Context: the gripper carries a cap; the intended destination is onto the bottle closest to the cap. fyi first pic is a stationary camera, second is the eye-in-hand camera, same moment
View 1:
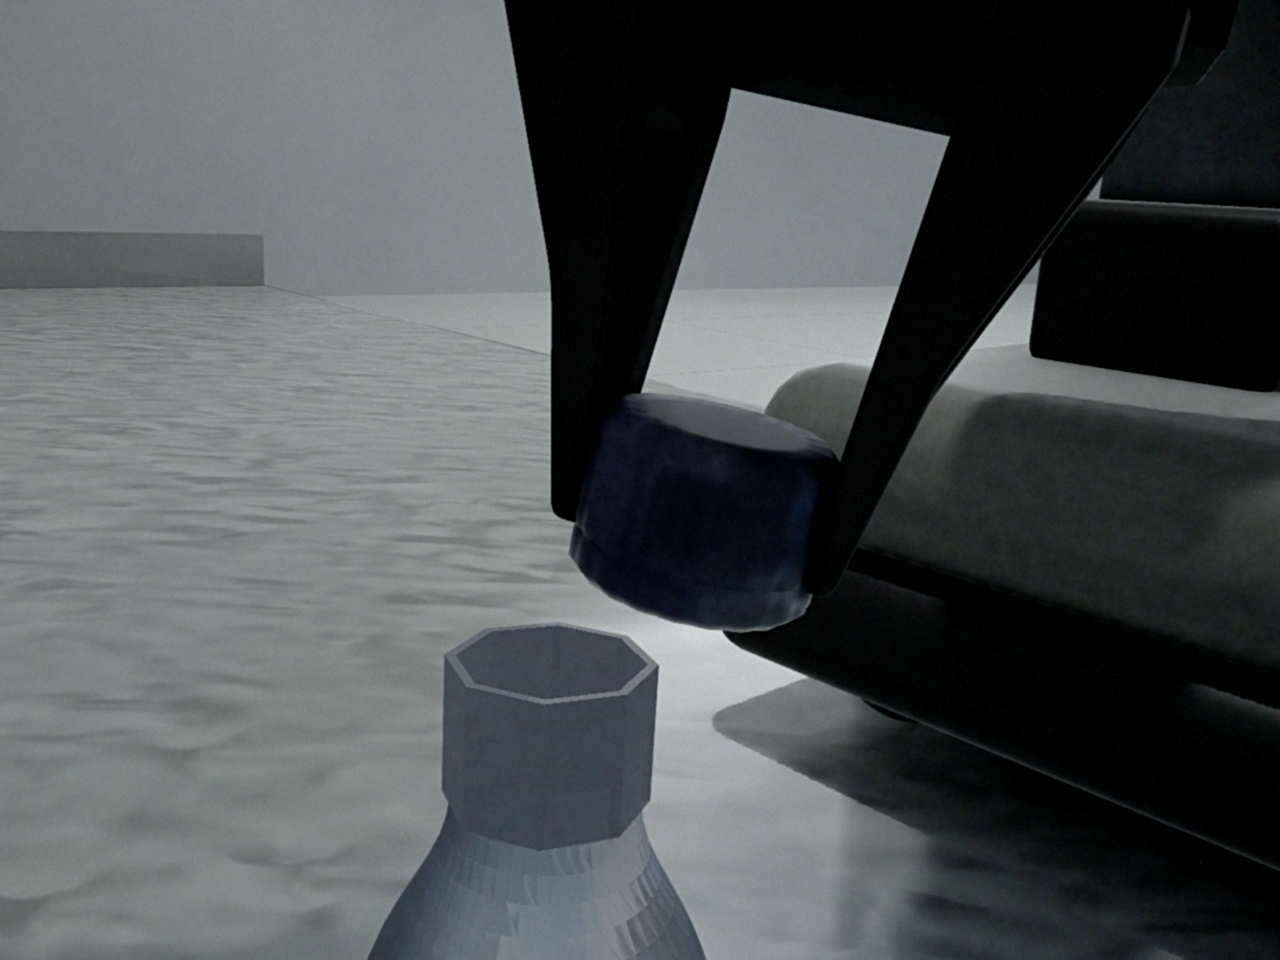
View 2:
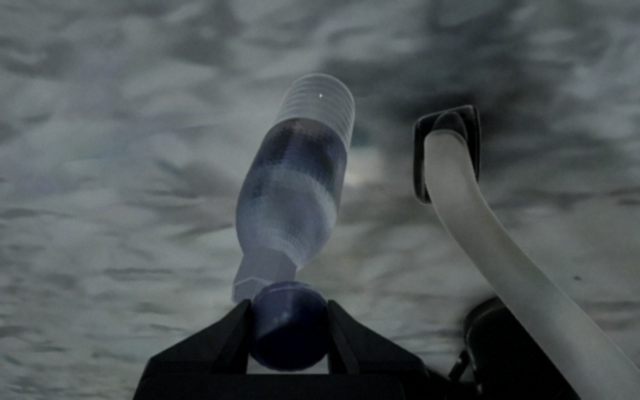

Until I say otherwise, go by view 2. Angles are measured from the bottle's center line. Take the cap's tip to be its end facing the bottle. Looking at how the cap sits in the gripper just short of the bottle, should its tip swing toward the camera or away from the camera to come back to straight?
Its tip should swing 3.0° toward the camera.
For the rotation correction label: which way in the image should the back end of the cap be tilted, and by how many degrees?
Left, 8.7°
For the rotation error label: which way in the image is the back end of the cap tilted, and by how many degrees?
Right, 8.7°
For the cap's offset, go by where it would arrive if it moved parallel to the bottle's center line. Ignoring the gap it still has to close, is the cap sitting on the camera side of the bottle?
Yes
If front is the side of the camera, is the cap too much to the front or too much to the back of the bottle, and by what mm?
Too much to the front, 13 mm.
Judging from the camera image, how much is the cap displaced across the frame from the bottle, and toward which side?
14 mm toward the right
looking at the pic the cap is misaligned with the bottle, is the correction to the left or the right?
to the left
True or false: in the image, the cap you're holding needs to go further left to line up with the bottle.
True
